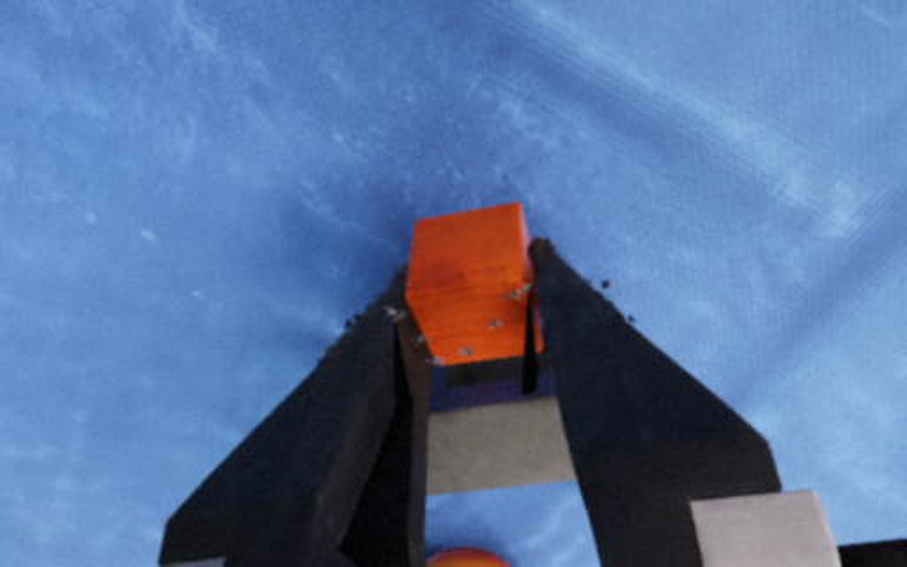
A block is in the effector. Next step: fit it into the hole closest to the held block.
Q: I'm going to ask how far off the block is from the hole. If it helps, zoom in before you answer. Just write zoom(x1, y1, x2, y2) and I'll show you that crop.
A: zoom(310, 180, 640, 510)
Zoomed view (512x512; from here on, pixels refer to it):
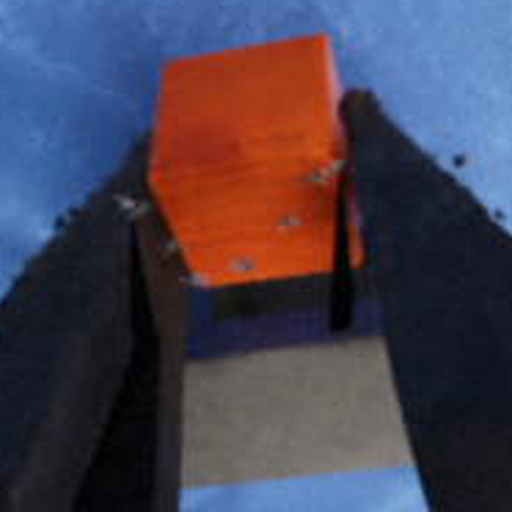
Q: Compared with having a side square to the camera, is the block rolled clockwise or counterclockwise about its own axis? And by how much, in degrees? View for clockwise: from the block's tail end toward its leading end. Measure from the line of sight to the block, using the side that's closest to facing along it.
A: 14.8° clockwise
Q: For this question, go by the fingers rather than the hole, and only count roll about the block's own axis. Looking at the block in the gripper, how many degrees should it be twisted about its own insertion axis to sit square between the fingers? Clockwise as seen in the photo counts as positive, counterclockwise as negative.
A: -3.0°
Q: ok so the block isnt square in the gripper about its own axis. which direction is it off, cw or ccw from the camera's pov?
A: cw
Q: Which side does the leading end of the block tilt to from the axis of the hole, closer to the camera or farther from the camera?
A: Farther
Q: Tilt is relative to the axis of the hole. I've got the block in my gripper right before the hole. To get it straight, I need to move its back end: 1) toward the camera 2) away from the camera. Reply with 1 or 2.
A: 2
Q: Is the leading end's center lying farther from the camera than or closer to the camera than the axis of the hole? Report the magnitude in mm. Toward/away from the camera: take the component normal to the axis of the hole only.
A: 7.0 mm closer
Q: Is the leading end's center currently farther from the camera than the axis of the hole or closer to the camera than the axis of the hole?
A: Closer
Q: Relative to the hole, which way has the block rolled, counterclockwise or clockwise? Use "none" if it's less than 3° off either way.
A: none
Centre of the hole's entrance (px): (293, 258)
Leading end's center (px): (279, 216)
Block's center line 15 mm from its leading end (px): (256, 149)
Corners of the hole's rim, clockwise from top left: (224, 223), (371, 199), (374, 298), (208, 322)
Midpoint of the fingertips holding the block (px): (260, 155)
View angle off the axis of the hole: 53.5°
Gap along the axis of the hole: 13.7 mm
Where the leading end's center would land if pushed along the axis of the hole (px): (299, 283)
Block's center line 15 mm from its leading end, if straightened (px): (255, 136)
